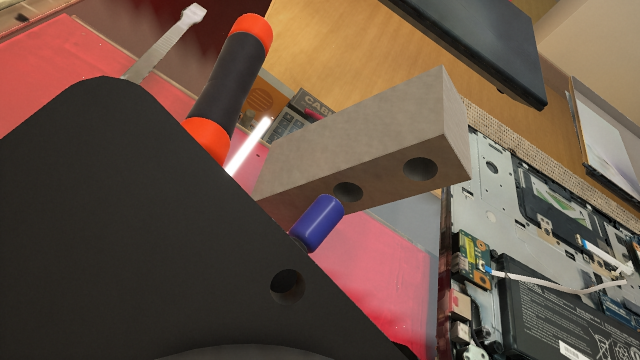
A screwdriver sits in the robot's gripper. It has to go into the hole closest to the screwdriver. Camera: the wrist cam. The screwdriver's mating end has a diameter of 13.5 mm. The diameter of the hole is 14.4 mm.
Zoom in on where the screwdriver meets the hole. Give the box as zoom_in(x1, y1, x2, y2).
zoom_in(270, 90, 450, 270)
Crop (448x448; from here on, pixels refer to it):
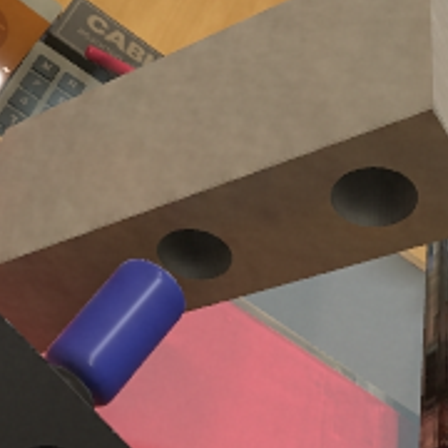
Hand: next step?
Swing the screwdriver's tail end 24 deg right and 5 deg closer to the camera, pivoting on its leading end. Shift the screwdriver 5.6 mm right and 9.8 mm farther from the camera. Then guide it straight in.
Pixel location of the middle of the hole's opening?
x=194, y=255
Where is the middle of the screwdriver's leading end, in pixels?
x=156, y=284
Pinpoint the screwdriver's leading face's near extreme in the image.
x=159, y=261
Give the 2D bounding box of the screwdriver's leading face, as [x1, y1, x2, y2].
[124, 254, 189, 312]
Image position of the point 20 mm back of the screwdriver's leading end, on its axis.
x=87, y=367
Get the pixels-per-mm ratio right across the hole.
5.3
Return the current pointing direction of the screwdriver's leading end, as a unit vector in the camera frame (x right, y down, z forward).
[0.57, -0.63, 0.52]
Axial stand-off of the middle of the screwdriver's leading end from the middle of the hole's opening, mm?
16.4 mm
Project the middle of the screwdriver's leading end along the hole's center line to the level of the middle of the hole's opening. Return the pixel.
x=171, y=214
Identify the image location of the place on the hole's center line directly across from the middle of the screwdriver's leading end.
x=181, y=324
